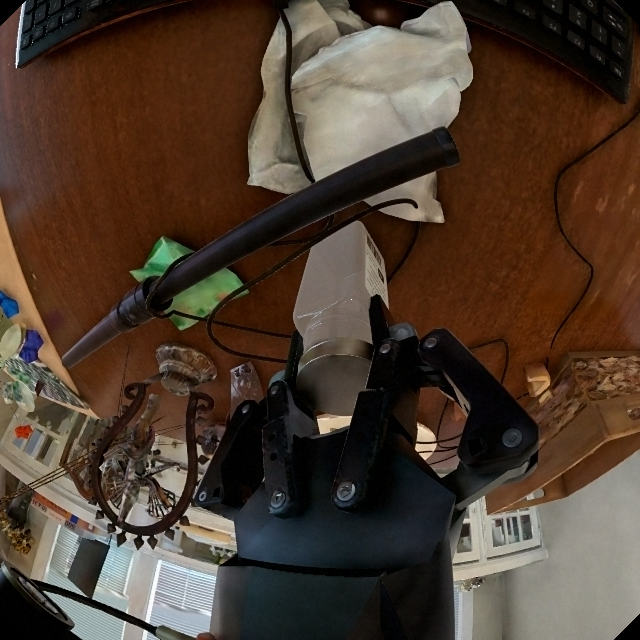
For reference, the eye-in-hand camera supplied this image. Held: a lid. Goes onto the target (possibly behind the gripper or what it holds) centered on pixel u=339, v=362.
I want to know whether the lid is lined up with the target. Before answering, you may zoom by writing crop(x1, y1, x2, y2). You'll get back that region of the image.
crop(230, 290, 400, 460)
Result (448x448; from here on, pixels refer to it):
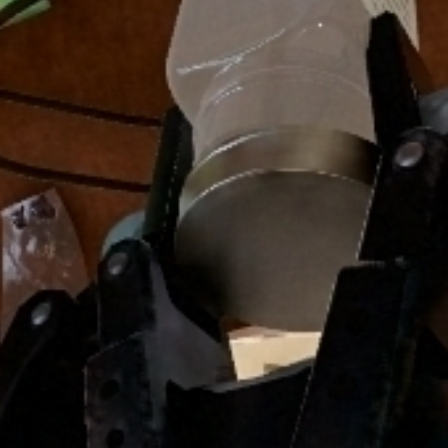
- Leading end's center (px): [301, 217]
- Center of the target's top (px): [289, 190]
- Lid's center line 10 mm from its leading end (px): [298, 258]
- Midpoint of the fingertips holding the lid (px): [295, 86]
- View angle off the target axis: 50.6°
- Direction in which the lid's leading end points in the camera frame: [0.11, -0.59, 0.80]
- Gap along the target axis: 4 mm
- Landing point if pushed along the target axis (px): [302, 201]
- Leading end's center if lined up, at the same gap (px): [288, 207]
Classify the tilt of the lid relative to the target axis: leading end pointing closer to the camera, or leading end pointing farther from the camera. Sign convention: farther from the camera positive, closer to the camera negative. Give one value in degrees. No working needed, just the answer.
6.4
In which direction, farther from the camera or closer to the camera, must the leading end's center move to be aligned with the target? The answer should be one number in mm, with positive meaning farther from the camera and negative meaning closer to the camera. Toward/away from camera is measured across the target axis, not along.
-3
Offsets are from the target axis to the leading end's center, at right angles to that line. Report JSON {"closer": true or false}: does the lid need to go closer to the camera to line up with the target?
{"closer": true}
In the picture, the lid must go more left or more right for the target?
More left
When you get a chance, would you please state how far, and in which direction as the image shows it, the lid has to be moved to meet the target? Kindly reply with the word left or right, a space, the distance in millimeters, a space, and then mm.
left 3 mm
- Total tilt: 6.5°
